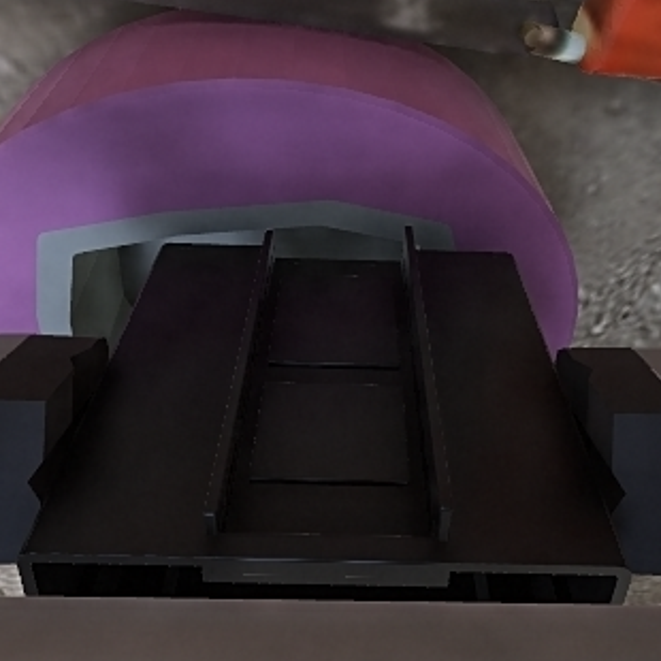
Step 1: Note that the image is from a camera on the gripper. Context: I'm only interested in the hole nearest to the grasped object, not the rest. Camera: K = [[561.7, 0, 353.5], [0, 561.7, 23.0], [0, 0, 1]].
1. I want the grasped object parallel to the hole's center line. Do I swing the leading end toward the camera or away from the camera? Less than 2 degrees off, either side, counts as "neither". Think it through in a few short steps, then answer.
If it were straight, the grasped object would be seen about 59° from end-on
It's seen about 52° from end-on
Its back end leans 59 - 52 = 7° toward the camera, so its leading end points away from the camera
Final answer: Toward
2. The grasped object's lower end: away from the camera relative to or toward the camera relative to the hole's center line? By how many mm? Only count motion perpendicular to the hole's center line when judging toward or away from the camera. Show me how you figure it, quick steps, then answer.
Leading end at (334, 378), hole at (257, 357)
Gap along the axis ≈ 8.3 mm
Pushed straight in, it lands at (332, 338)
Its miss has a component of 17.3 px toward the camera
Scale that way ≈ 3.02 px/mm
Offset = 17.3 / 3.02 = 5.7 mm
Final answer: Toward, 5.7 mm
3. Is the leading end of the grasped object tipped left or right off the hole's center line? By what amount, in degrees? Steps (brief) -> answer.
Leading end at (334, 378)
30 mm back along its center line: (327, 566)
If it were straight, that would be at (341, 579)
The difference has a component of 15.3 px left
At about 6.71 px/mm, that's 15.3 / 6.71 = 2.3 mm
Its back end leans asin(2.3 / 30) = 4° that way, so its leading end points right
Final answer: Right, 4 degrees
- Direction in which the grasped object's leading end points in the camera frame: [0.00, -0.33, 0.94]
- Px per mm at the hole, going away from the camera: 3.0
